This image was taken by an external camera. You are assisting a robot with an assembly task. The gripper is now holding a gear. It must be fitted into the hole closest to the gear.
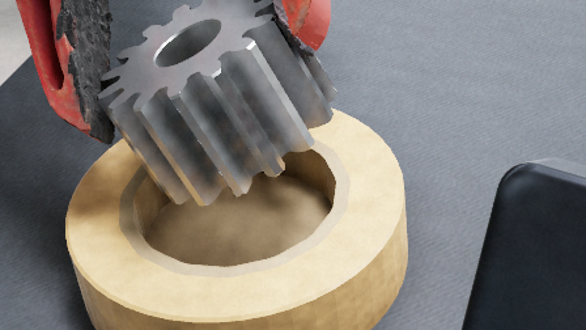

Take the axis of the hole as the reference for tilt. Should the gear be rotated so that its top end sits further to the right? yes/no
yes

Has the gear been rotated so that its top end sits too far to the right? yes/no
no

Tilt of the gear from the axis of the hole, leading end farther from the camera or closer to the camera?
Closer

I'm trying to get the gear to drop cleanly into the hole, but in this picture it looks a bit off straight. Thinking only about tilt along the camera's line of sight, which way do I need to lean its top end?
Toward the camera

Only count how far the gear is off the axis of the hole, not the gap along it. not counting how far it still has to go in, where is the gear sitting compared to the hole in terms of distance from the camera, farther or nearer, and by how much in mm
farther, 3.5 mm

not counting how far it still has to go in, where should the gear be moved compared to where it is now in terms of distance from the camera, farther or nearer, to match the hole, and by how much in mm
nearer, 3.5 mm

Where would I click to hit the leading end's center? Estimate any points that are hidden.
[248, 138]

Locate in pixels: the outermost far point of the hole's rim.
[224, 134]

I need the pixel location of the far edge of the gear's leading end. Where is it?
[244, 92]

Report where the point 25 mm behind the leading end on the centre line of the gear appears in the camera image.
[187, 43]

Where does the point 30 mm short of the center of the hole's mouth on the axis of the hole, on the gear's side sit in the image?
[214, 79]

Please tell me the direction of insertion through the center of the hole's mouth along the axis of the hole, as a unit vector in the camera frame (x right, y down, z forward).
[0.08, 0.80, 0.60]

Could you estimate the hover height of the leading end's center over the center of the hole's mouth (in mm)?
11.7 mm

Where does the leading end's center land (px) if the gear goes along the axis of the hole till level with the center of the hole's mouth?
[255, 180]
